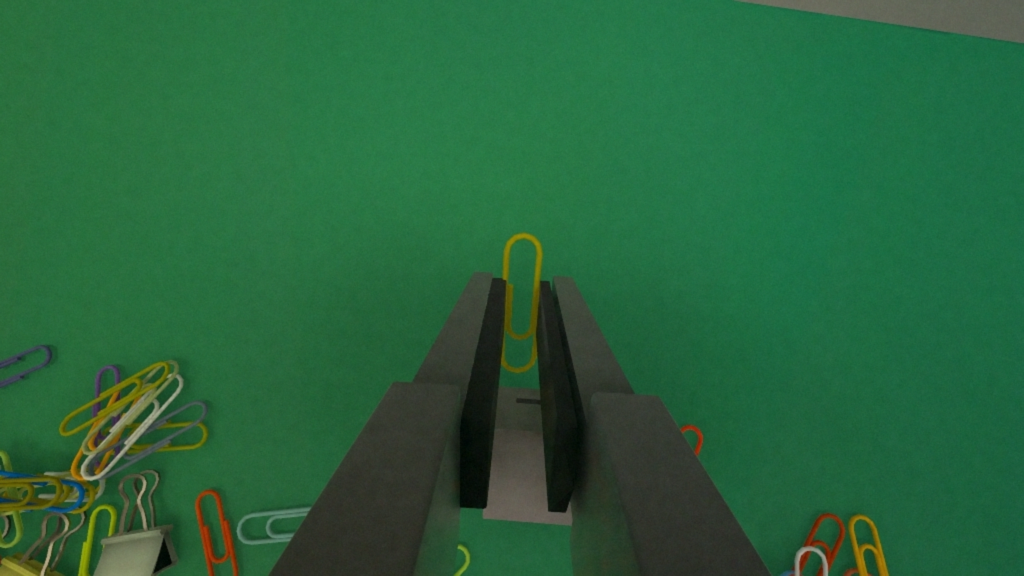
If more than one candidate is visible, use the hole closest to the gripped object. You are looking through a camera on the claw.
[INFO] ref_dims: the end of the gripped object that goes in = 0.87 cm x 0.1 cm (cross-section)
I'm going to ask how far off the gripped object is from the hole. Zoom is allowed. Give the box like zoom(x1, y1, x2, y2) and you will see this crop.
zoom(410, 250, 630, 470)
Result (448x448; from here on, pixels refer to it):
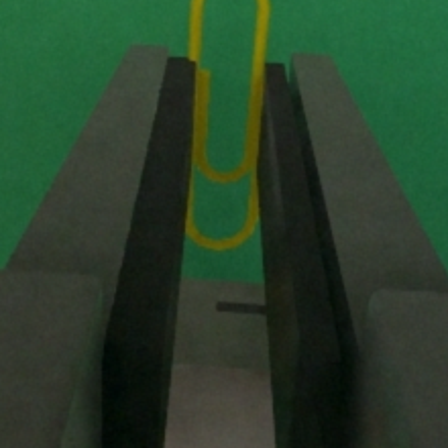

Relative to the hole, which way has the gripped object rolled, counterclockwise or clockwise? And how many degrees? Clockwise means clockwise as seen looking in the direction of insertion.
3 deg counterclockwise

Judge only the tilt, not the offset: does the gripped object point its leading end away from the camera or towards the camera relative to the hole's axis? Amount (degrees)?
1 deg towards

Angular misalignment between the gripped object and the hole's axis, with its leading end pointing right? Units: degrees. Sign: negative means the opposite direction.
0

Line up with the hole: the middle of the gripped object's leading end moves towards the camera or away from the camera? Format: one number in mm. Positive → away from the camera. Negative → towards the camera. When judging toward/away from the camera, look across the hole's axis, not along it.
-1.3

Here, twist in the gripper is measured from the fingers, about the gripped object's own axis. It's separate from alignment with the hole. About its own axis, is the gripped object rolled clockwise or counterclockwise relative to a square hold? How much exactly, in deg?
2 deg counterclockwise
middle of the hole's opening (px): [255, 309]
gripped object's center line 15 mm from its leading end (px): [226, 130]
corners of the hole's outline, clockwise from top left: [215, 301], [296, 307], [297, 317], [214, 311]
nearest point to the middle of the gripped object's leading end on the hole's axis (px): [260, 261]
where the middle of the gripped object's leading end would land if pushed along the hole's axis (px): [213, 297]
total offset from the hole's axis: 5.1 mm
